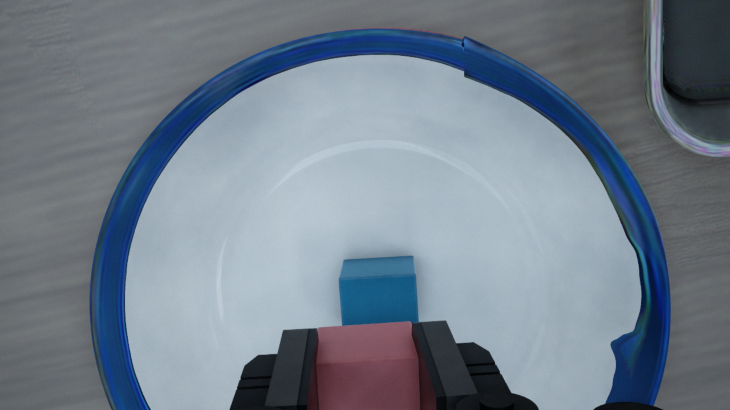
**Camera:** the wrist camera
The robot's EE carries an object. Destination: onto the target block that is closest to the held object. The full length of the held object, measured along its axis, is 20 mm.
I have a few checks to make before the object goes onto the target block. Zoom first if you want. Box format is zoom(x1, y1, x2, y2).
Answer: zoom(260, 190, 480, 410)
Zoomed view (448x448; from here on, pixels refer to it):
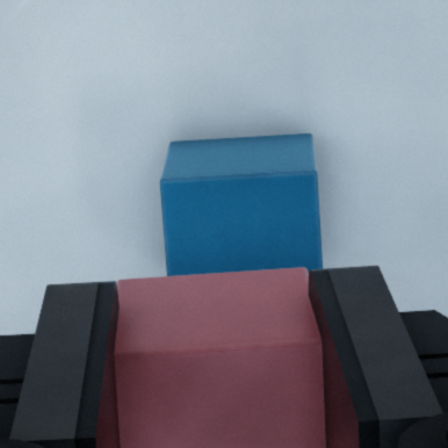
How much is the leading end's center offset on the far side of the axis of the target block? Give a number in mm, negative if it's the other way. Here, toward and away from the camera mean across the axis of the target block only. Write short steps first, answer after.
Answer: Leading end at [217, 359], target block at [243, 251]
Gap along the axis ≈ 33.4 mm
Pushed straight on, it lands at [225, 258]
Its miss has a component of 7.5 px away from the camera
Scale that way ≈ 7.45 px/mm
Offset = 7.5 / 7.45 = 1.0 mm
Answer: 1.0
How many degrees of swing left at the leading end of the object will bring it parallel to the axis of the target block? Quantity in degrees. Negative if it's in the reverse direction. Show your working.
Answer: Leading end at [217, 359]
20 mm back along its center line: [222, 444]
If it were straight, that would be at [211, 442]
The difference has a component of 11.4 px right
At about 10.59 px/mm, that's 11.4 / 10.59 = 1.1 mm
Its back end leans asin(1.1 / 20) = 3° that way, so its leading end points left
Answer: -3
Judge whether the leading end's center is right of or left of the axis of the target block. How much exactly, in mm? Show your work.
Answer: Leading end at [217, 359], target block at [243, 251]
Gap along the axis ≈ 33.4 mm
Pushed straight on, it lands at [225, 258]
Its miss has a component of 17.3 px left
Scale that way ≈ 7.79 px/mm
Offset = 17.3 / 7.79 = 2.2 mm
Answer: 2.2 mm left
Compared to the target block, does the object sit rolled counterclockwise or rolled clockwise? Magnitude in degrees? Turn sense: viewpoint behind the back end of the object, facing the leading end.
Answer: 0°
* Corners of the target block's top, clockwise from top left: [158, 179], [318, 170], [327, 323], [170, 331]
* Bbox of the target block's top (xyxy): [158, 170, 327, 331]
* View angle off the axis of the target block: 19°
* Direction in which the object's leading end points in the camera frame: [-0.02, -0.19, 0.98]
